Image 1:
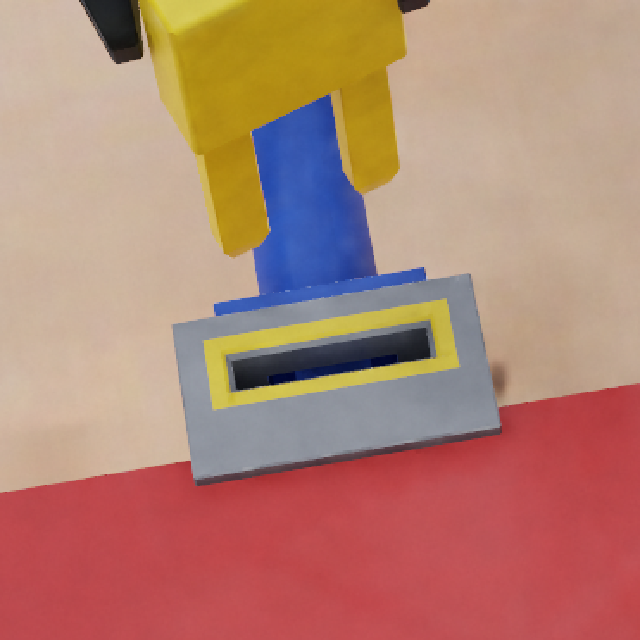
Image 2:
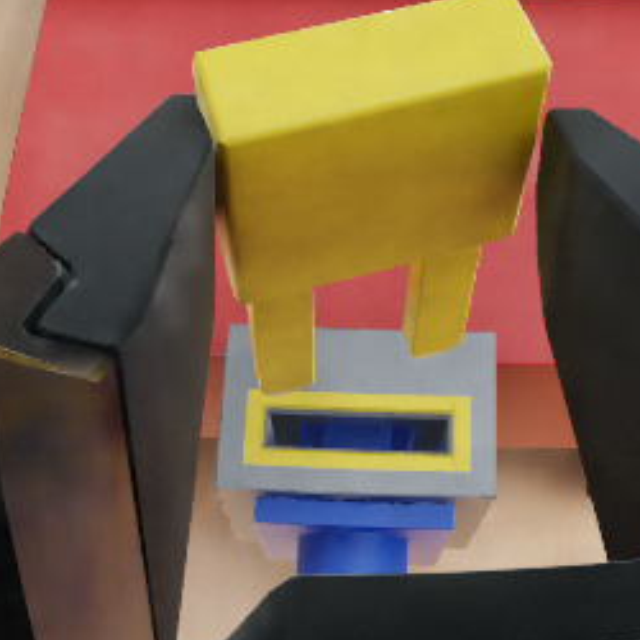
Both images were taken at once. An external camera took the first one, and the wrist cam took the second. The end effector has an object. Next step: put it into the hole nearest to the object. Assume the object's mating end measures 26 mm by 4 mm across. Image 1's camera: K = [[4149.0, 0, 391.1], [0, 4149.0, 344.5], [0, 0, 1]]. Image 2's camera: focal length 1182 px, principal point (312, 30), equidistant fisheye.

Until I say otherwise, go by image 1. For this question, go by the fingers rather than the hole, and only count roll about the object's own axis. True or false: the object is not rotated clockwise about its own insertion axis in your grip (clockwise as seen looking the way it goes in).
True

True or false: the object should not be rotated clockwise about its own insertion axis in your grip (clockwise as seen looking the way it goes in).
False

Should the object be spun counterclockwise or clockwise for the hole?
Clockwise

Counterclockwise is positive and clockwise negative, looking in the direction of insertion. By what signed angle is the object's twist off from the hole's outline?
+19°

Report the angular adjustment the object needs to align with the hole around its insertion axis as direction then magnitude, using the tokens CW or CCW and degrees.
CW 19

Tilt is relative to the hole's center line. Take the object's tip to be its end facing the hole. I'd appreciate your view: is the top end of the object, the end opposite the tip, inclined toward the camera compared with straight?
Yes
